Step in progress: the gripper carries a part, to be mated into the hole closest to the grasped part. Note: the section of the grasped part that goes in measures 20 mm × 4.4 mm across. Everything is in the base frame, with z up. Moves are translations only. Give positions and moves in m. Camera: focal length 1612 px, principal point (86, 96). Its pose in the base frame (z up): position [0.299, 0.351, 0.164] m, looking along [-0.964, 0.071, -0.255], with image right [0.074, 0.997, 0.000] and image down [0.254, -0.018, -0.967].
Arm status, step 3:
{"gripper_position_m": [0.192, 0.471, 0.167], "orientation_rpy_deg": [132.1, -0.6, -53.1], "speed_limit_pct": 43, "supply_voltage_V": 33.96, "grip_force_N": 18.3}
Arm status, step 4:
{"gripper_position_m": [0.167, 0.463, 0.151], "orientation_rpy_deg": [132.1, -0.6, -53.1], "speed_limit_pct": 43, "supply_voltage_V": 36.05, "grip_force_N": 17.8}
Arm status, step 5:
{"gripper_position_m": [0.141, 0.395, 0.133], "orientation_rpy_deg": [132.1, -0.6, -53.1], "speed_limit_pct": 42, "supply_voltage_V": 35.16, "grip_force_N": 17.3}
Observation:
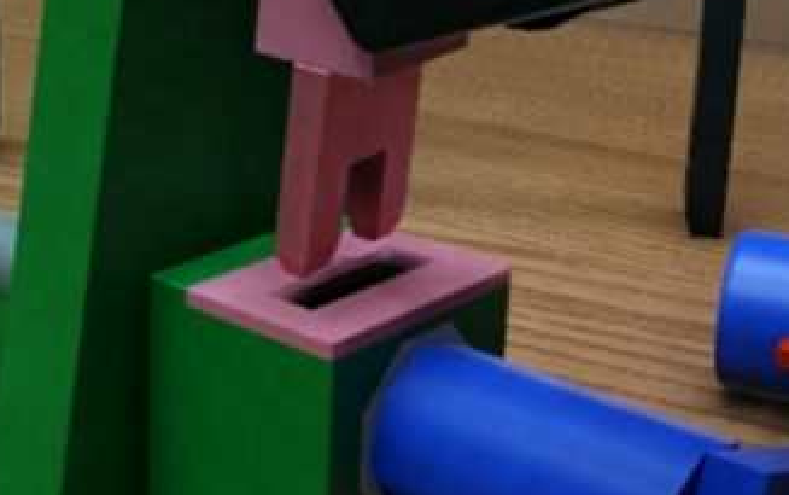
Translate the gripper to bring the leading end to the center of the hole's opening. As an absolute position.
[0.140, 0.397, 0.130]
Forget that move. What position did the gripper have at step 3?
[0.192, 0.471, 0.167]
